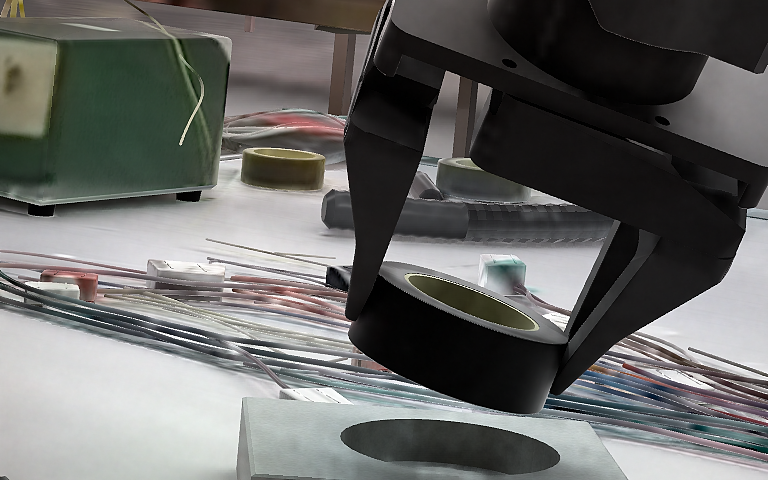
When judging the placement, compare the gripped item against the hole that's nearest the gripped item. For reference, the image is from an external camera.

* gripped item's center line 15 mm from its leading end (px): (464, 321)
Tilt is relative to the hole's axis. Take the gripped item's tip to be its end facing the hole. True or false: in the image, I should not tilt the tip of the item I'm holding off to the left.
True
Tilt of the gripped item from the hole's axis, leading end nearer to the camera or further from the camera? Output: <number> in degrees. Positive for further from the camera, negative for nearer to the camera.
+1
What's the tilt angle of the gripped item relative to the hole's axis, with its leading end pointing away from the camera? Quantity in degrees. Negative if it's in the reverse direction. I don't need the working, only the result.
+1
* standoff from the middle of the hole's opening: 21 mm
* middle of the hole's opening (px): (450, 445)
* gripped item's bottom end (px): (444, 371)
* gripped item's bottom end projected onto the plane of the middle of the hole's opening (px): (437, 444)
